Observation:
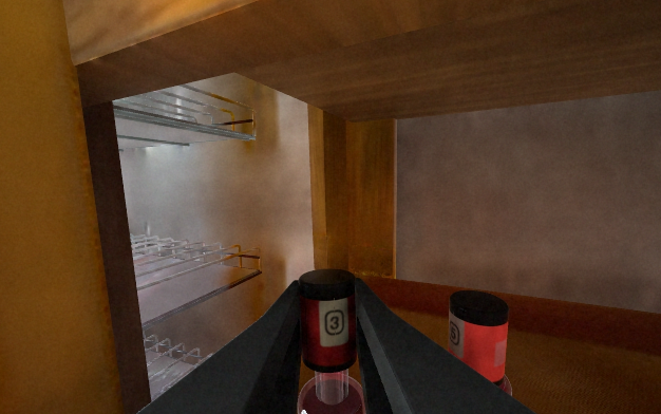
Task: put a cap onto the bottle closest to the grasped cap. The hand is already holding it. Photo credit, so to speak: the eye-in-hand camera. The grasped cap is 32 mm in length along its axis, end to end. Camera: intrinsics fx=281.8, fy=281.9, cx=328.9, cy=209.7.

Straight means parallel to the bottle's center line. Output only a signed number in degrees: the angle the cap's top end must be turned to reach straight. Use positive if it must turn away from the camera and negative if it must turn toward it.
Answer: -4
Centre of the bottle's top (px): (331, 364)
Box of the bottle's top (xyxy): [314, 354, 348, 376]
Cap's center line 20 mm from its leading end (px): (328, 305)
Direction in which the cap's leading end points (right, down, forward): [0.03, 1.00, 0.07]
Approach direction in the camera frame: [0.02, 0.99, 0.13]
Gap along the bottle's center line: 3.9 mm
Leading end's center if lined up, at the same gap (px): (331, 355)
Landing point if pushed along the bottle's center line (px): (329, 364)
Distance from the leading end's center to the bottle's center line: 0.6 mm
